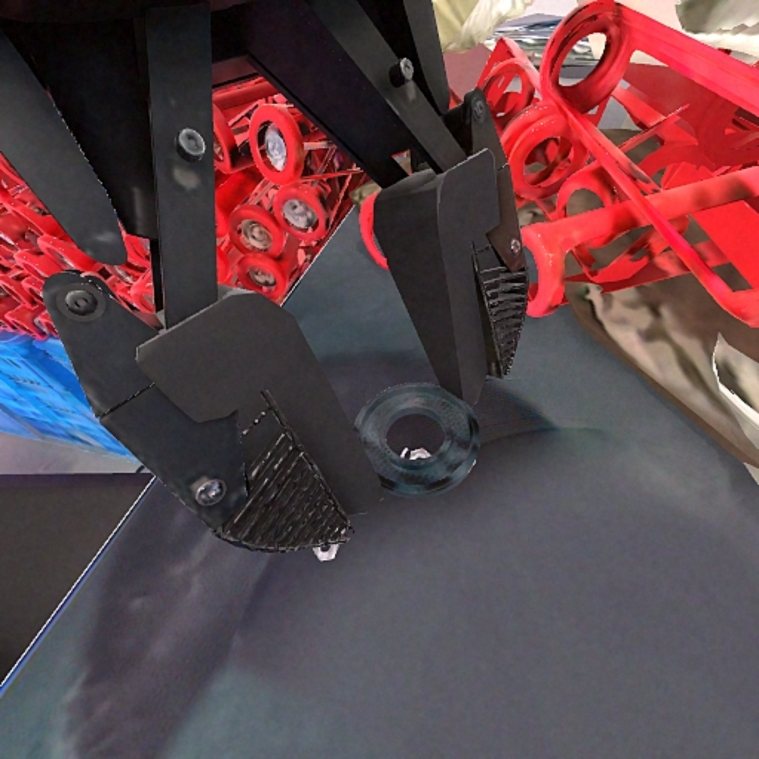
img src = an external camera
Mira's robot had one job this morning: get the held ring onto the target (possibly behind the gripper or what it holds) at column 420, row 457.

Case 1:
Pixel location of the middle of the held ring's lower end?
(415, 438)
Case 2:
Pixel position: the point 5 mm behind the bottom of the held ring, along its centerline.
(414, 431)
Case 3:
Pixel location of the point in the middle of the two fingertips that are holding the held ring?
(423, 452)
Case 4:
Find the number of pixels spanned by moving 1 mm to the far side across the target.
2.1
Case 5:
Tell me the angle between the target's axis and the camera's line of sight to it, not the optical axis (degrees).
26 deg
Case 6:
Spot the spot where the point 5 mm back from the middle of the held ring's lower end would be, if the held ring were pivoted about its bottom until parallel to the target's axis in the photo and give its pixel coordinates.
(415, 431)
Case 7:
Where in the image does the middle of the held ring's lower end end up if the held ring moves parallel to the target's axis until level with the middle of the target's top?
(414, 460)
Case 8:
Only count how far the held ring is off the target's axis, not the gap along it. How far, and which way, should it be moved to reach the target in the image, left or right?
3 mm right
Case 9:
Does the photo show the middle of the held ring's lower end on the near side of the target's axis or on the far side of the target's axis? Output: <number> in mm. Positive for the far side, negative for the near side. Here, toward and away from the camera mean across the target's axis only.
-2
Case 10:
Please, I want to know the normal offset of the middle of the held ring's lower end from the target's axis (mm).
3 mm
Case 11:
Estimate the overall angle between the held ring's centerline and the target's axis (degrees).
4 deg
